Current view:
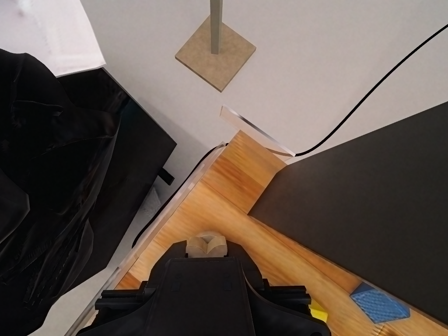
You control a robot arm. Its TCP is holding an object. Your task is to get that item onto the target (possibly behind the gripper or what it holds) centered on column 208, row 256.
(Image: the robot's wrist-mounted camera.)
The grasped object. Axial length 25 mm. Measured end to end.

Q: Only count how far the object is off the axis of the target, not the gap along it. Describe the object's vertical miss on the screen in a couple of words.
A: Too far up

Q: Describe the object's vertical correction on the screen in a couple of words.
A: Move it down
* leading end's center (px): (207, 254)
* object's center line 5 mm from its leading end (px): (207, 256)
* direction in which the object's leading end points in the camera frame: [-0.04, 0.06, 1.00]

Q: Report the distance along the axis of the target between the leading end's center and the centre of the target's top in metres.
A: Hard to tell from nearly end-on: about 0.0000 to 0.0170 m. A look from the side would settle it.
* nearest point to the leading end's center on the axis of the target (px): (208, 257)
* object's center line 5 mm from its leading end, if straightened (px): (207, 256)
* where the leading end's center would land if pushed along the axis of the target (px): (207, 253)
